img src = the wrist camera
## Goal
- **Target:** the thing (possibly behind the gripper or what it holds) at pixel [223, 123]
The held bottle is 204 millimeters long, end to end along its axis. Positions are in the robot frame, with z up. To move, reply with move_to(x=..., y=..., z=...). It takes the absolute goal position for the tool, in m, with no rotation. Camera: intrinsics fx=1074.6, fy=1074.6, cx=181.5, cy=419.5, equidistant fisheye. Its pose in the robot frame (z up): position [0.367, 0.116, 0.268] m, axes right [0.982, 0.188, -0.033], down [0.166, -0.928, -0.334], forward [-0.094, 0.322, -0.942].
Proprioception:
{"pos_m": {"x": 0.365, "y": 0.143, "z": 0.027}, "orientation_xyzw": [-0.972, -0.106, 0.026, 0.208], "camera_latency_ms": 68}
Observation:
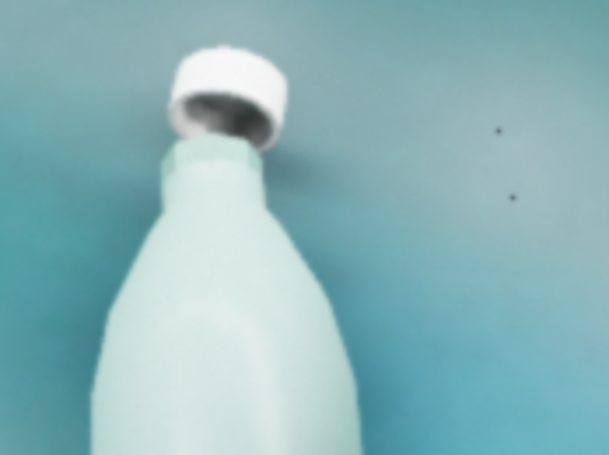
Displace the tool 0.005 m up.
move_to(x=0.365, y=0.143, z=0.032)
